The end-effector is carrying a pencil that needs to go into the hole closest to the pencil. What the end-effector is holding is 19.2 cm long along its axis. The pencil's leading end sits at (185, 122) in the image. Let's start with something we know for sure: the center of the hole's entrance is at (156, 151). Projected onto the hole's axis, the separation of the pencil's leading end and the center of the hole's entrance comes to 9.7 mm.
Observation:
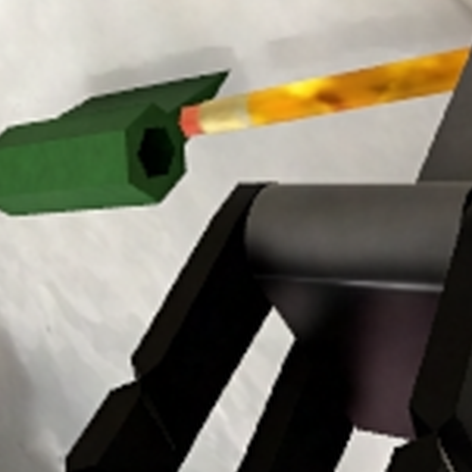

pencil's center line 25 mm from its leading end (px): (281, 104)
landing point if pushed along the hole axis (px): (154, 127)
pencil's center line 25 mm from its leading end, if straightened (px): (275, 109)

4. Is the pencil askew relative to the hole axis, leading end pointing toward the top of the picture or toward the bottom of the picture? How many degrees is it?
2° down

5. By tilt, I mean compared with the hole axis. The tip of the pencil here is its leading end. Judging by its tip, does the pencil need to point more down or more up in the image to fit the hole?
up

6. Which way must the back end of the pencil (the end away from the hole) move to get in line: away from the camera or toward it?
Toward it

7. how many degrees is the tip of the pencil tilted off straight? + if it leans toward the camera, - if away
+6°
